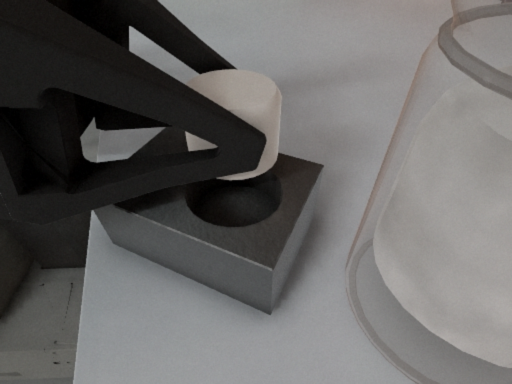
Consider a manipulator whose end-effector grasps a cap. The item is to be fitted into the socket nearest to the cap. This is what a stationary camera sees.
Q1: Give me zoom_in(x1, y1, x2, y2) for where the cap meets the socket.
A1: zoom_in(90, 70, 310, 290)
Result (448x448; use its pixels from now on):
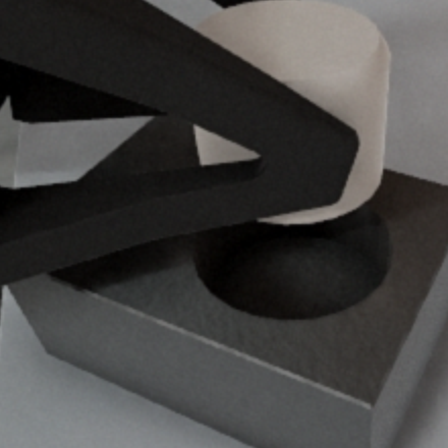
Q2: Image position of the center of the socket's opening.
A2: (292, 244)
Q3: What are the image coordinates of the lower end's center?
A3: (292, 167)
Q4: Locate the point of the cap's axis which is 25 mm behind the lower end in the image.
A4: (283, 56)
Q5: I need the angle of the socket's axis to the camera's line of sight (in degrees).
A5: 45°
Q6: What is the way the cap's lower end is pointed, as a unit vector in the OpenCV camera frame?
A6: [0.01, 0.72, 0.70]
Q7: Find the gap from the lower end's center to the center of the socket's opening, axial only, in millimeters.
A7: 14.0 mm
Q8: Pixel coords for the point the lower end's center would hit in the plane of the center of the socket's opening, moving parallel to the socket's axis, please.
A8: (296, 216)
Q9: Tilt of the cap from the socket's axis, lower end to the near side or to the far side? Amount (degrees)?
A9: Near side, 1°
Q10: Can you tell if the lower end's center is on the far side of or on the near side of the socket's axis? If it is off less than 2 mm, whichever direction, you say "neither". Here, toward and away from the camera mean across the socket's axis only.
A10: Far side
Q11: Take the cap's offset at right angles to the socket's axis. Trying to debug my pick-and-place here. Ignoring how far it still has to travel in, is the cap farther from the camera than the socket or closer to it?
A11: Farther
